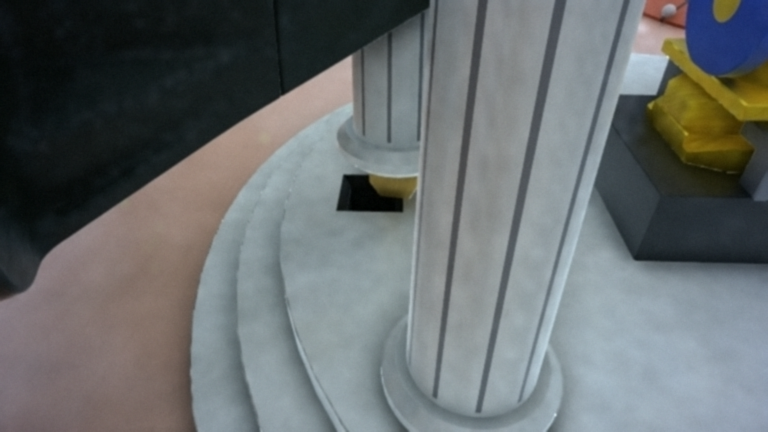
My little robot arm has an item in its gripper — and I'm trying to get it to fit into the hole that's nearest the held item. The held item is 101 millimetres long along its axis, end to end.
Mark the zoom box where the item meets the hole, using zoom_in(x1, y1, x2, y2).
zoom_in(260, 10, 510, 260)
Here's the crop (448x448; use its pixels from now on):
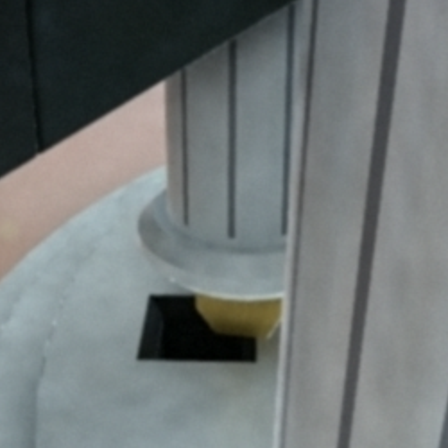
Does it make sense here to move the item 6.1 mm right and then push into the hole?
No. That move goes the wrong way. Turn the item 8.5° counterclockwise, as seen from its back end. Move the item 6.1 mm left. Then push it straight in.
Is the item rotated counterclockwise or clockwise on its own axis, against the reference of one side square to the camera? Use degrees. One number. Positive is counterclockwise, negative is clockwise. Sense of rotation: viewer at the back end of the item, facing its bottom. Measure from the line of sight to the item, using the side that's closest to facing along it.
-9.3
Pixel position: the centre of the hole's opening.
[199, 326]
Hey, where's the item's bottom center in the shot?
[245, 321]
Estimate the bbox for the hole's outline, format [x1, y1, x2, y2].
[140, 295, 254, 360]
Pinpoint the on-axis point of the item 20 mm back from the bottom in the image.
[247, 184]
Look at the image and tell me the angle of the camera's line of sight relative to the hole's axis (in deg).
54.6
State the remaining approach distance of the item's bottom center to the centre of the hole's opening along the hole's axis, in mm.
0.5 mm
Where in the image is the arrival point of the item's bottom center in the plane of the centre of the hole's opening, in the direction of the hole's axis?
[245, 325]
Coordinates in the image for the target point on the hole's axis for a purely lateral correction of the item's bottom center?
[199, 323]
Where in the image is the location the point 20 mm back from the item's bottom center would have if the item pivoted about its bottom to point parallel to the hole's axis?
[247, 184]
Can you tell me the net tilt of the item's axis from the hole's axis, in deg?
0.4
